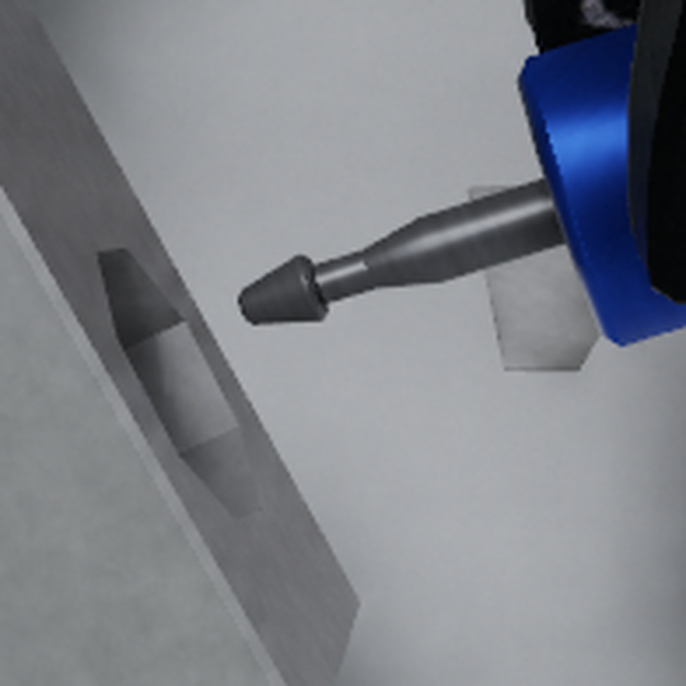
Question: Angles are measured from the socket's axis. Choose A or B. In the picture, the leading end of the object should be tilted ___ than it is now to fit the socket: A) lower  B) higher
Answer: A
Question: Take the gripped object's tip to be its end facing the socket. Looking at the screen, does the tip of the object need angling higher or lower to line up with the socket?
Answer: Lower
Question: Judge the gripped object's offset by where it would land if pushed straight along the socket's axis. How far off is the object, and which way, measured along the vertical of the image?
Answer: 2.4 mm toward the top
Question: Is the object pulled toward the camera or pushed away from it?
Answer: pushed
